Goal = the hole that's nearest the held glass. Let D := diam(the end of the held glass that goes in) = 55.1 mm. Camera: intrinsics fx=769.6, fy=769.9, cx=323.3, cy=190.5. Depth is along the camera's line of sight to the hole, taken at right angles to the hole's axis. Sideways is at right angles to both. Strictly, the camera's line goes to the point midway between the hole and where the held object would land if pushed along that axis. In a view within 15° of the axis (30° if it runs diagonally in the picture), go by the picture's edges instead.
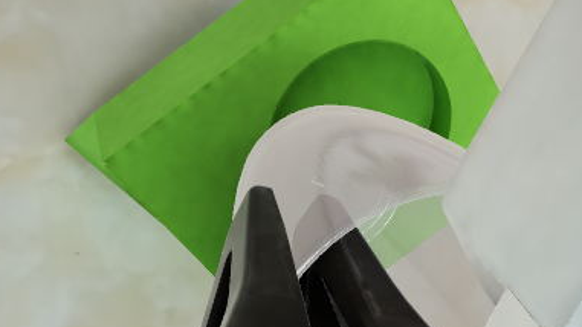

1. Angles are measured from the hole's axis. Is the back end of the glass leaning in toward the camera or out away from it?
toward

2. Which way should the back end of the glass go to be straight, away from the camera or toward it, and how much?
Away from the camera, 3 degrees.

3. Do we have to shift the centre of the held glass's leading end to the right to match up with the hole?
yes

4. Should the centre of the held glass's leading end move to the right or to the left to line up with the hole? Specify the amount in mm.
18.1 mm right

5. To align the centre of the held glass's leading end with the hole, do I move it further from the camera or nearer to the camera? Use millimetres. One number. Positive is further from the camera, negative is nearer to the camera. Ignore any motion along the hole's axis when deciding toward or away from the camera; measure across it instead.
-0.8
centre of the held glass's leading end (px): (321, 182)
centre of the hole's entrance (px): (362, 134)
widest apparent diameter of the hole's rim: 196 px
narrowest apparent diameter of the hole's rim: 165 px
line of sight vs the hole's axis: 32 degrees
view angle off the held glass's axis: 30 degrees
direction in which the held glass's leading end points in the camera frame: [-0.28, -0.43, 0.86]
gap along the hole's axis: 5.4 mm
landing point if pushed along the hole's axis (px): (315, 174)
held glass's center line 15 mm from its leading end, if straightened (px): (337, 207)
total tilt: 3 degrees
